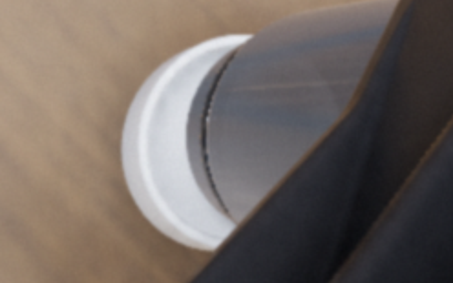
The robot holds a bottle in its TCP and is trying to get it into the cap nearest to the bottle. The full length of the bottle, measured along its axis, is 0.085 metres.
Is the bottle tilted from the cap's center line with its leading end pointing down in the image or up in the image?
up

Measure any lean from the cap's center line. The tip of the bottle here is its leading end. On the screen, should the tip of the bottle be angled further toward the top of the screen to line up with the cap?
No

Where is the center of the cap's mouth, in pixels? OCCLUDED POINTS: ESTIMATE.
(246, 139)

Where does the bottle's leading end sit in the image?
(277, 131)

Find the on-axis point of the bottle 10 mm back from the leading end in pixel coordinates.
(306, 131)

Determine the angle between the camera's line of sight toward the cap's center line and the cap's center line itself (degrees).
20.9°

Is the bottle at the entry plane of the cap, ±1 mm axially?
no

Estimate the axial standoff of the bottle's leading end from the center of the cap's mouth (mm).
13 mm

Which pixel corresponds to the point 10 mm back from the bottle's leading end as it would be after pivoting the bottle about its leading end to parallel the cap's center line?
(302, 126)

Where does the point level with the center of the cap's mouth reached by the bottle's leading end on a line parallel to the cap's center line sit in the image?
(247, 138)

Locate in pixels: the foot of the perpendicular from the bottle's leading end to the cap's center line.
(276, 133)
